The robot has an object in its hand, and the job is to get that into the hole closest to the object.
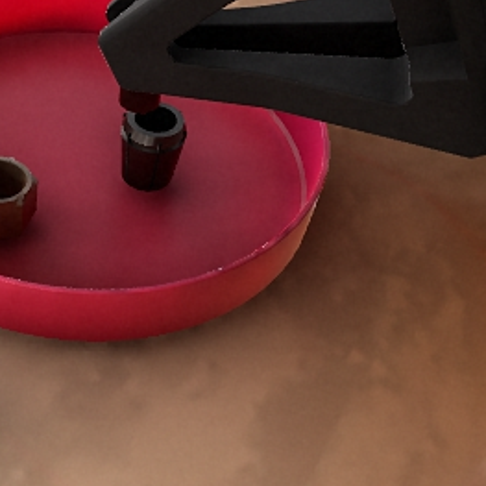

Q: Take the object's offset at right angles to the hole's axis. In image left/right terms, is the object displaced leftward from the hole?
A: Yes

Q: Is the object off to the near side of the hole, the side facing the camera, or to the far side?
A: near

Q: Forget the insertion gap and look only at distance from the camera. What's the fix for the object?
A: Move it away from the camera.
